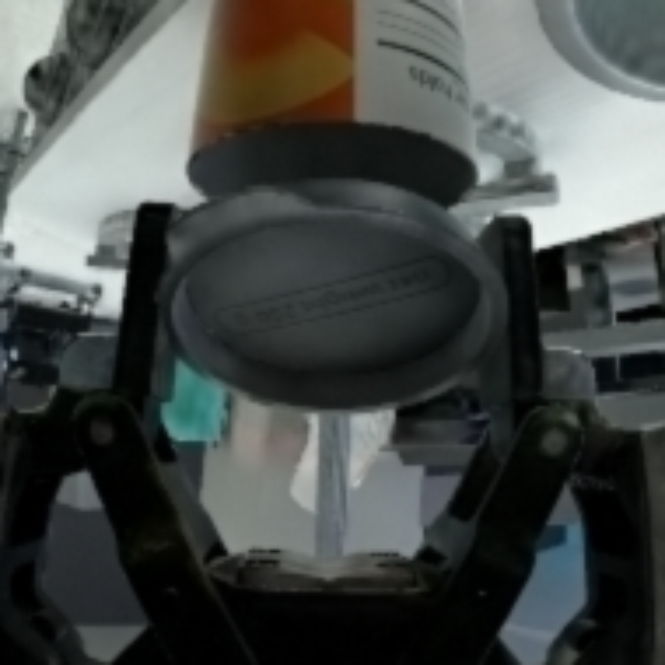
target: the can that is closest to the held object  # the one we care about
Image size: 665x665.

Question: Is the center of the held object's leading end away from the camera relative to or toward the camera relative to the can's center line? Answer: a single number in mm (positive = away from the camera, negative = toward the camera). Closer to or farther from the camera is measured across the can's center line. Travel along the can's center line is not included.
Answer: -8
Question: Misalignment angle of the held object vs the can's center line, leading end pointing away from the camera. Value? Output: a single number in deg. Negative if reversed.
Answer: 27
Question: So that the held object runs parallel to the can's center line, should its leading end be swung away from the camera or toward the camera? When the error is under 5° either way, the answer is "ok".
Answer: toward
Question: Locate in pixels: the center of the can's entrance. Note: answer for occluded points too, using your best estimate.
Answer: (332, 184)
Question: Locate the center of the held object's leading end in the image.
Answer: (332, 294)
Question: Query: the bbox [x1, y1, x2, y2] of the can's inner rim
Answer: [193, 120, 472, 226]
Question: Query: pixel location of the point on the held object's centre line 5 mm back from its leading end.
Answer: (331, 315)
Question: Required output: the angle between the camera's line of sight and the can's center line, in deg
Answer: 69
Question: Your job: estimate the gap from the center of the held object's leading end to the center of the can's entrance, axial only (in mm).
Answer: 26
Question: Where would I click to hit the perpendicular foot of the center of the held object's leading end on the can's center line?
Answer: (329, 302)
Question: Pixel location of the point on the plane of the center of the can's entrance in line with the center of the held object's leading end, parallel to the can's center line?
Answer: (335, 170)
